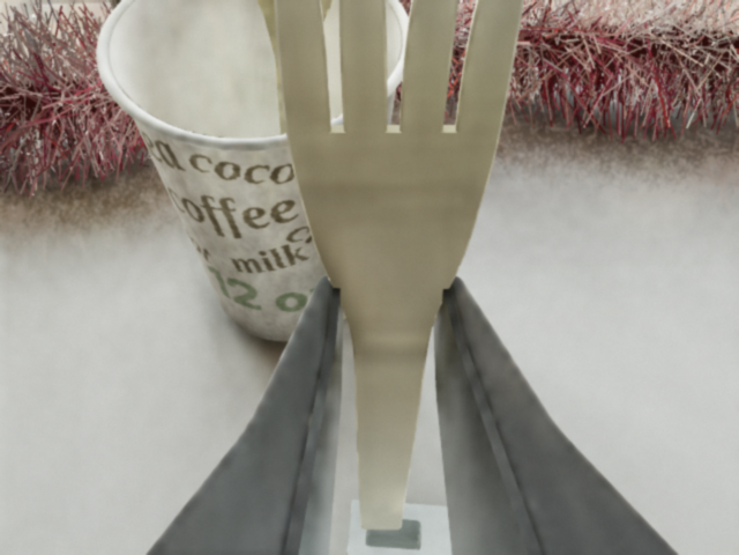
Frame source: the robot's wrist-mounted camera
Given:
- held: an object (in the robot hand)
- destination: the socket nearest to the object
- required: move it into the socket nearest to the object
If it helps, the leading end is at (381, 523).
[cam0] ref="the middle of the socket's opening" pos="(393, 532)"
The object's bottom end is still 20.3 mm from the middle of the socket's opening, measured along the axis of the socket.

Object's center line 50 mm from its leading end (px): (384, 439)
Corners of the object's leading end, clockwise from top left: (361, 516), (401, 516), (401, 529), (360, 529)
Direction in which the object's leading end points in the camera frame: [0.00, 0.58, 0.82]
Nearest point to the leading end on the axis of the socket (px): (396, 505)
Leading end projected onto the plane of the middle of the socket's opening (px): (379, 549)
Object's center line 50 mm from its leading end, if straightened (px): (384, 431)
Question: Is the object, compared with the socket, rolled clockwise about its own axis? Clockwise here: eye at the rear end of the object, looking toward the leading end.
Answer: No
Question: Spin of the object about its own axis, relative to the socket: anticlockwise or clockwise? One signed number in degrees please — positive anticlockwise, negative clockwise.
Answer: 4.0
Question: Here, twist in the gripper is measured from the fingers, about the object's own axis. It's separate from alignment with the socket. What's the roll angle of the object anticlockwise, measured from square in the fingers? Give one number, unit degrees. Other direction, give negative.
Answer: -0.3
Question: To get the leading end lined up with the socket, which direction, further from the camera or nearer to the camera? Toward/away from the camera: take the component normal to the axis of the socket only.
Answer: Further
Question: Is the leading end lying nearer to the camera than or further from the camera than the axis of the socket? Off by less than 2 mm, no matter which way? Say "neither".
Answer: Nearer
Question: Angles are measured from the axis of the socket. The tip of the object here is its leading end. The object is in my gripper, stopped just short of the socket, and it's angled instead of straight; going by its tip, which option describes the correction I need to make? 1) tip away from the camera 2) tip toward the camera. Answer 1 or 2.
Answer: 2
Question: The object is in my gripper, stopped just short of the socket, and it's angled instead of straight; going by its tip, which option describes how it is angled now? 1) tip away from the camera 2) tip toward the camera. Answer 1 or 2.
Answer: 1
